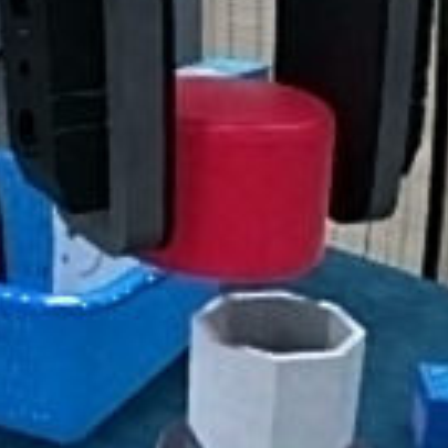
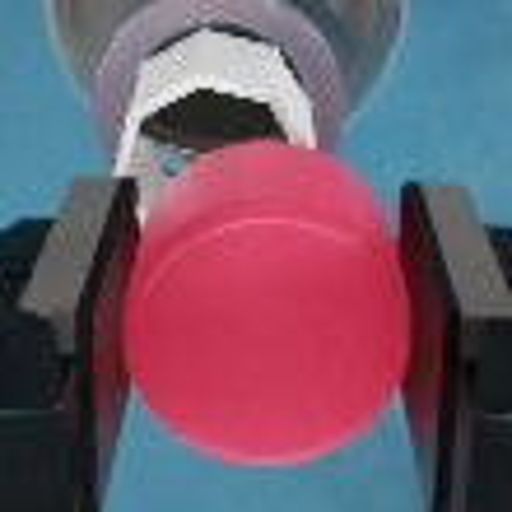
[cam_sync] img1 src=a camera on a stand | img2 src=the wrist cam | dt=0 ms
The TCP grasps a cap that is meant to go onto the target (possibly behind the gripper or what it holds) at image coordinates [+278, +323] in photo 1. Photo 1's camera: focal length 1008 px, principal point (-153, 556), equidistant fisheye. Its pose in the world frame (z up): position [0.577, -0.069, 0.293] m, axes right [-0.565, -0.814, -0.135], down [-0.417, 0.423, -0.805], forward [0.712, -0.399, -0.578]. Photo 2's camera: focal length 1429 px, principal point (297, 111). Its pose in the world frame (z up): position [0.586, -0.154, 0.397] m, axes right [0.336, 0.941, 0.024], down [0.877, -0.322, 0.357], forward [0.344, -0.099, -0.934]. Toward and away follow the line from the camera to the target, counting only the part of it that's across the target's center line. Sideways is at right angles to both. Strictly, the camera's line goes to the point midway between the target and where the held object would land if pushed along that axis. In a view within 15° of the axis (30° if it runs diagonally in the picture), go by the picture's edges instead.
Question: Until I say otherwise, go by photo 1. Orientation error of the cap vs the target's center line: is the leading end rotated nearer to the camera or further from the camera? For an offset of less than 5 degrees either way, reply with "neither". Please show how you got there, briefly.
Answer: If it were straight, the cap would be seen about 72° from end-on
It's seen about 69° from end-on
Its tail end leans 72 - 69 = 3° nearer to the camera, so its leading end points further from the camera
So: neither

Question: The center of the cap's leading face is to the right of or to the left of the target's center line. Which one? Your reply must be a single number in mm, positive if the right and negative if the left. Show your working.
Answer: Leading end at (216, 236), target at (278, 323)
Gap along the axis ≈ 11.6 mm
Pushed straight on, it lands at (214, 313)
Its miss has a component of 64.5 px to the left
Scale that way ≈ 6.96 px/mm
Offset = 64.5 / 6.96 = 9.3 mm
So: -9.3

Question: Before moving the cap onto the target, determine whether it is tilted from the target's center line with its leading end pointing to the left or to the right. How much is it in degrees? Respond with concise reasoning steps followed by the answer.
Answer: Leading end at (216, 236)
20 mm back along its center line: (221, 97)
If it were straight, that would be at (215, 95)
The difference has a component of 6.0 px to the right
At about 7.58 px/mm, that's 6.0 / 7.58 = 0.8 mm
Its tail end leans asin(0.8 / 20) = 2° that way, so its leading end points to the left
So: 2 degrees left

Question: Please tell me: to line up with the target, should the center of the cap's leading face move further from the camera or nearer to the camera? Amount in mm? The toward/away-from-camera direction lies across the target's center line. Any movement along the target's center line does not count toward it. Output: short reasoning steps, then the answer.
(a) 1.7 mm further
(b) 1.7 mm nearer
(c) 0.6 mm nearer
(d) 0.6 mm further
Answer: Photo 1: leading end at (216, 236), target at (278, 323)
Photo 2: leading end at (267, 264), target at (213, 170)
Let g be the gap along the axis, d the offset away from photo 1's camera, and s the offset to the right in photo 1
s ≈ -9.3 mm
In photo 1 it looks 11.3 mm out along the axis: 0.92 g + 0.39 d + 0.01 s = 11.3
In photo 2 it looks 10.4 mm out along the axis: 0.4 g + 0.79 d - 0.47 s = 10.4
Solving: g = 11.6 mm, d = 1.7 mm
So: b
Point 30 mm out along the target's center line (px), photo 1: (285, 113)
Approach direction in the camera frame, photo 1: [0.14, 0.80, 0.58]
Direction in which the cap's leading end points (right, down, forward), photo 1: [0.12, 0.77, 0.63]
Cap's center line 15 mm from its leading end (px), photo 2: (267, 320)
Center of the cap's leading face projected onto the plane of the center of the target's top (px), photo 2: (266, 221)

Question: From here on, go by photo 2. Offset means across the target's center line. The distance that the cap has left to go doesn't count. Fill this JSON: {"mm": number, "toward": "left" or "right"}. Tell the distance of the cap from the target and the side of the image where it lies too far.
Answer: {"mm": 6.7, "toward": "right"}

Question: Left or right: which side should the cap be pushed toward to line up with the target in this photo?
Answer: left

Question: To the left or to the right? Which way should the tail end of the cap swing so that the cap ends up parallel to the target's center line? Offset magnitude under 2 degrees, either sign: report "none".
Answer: none
